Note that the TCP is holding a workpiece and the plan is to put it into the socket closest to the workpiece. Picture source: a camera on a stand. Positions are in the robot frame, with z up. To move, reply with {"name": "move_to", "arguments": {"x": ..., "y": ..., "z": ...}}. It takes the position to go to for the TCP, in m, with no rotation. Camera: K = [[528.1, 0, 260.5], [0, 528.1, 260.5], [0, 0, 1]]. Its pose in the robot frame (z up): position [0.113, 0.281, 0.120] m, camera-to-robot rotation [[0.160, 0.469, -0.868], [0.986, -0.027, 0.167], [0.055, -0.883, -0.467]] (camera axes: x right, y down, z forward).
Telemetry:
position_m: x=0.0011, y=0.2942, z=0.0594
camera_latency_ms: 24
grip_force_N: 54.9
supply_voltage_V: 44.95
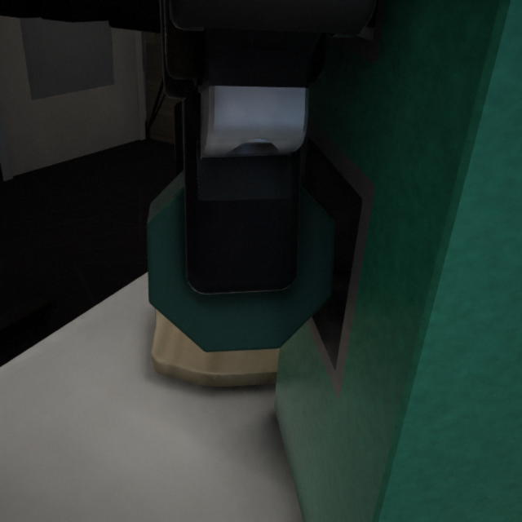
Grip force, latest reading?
54.9 N

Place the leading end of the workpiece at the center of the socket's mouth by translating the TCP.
{"name": "move_to", "arguments": {"x": 0.0071, "y": 0.2954, "z": 0.0618}}

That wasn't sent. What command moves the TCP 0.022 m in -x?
{"name": "move_to", "arguments": {"x": -0.0209, "y": 0.2942, "z": 0.0594}}
